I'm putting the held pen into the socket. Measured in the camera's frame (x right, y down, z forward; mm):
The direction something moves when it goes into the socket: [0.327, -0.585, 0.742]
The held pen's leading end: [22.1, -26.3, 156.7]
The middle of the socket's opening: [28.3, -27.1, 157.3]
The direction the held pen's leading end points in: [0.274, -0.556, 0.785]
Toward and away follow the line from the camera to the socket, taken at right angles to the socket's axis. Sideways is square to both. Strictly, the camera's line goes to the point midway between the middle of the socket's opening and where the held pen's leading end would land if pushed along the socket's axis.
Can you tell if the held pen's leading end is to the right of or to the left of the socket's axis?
left
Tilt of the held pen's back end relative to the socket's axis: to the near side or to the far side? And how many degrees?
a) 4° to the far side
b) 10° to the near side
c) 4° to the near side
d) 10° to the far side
c
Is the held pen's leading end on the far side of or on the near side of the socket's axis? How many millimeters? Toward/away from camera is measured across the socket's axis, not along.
far side, 1.8 mm
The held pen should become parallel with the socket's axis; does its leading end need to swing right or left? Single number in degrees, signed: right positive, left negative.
2
